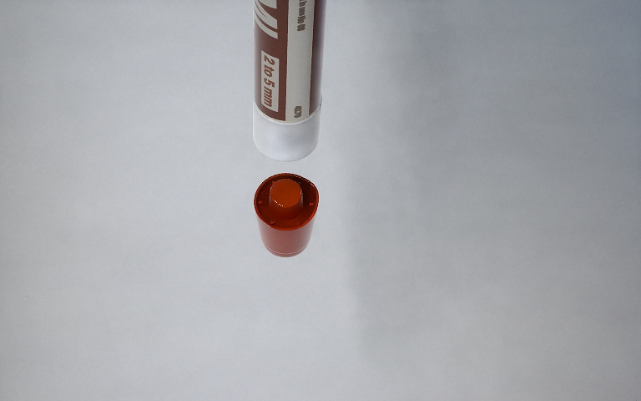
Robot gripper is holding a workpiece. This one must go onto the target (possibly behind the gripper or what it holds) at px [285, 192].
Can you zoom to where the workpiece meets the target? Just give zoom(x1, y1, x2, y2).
zoom(180, 30, 400, 250)
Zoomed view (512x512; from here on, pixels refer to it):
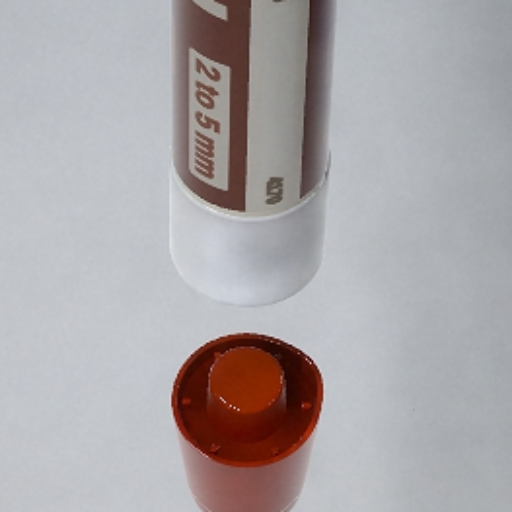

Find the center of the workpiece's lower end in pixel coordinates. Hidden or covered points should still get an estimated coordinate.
[247, 245]

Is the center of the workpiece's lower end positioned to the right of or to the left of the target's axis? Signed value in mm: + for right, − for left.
0

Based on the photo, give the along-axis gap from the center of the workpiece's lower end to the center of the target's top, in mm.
23

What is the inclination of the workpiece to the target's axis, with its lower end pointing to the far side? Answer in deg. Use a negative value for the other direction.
-8

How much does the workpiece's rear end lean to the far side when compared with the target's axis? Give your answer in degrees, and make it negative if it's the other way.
8

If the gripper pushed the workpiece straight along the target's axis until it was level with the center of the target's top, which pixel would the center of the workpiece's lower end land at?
[246, 340]

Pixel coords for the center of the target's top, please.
[246, 378]

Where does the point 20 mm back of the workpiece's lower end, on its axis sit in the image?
[250, 134]

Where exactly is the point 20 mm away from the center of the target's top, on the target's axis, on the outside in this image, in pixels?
[246, 299]

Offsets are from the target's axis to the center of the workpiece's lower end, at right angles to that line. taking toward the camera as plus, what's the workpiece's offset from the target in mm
-5 mm

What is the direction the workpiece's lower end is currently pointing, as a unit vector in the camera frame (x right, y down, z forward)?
[-0.04, 0.56, 0.83]

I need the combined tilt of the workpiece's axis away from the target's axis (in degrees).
8
